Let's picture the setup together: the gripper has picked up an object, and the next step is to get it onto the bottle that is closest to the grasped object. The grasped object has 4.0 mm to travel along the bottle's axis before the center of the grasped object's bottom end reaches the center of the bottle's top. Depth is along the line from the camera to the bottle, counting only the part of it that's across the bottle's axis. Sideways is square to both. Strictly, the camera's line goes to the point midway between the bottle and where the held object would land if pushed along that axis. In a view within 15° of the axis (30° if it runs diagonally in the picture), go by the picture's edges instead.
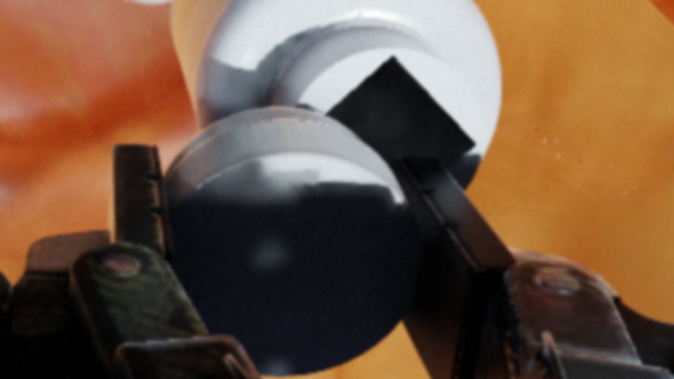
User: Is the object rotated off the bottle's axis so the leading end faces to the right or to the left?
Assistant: Right

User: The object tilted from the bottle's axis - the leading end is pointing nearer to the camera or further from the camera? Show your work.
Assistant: If it were straight, the object would be seen about 26° from end-on
It's seen about 34° from end-on
Its tail end leans 34 - 26 = 8° further from the camera, so its leading end points nearer to the camera
Final answer: Nearer
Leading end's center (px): x=270, y=207
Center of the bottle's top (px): x=384, y=143
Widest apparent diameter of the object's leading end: 229 px
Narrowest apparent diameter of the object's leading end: 191 px
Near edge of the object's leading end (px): x=216, y=121
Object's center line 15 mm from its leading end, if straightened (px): x=287, y=251
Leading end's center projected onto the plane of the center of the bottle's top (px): x=266, y=197
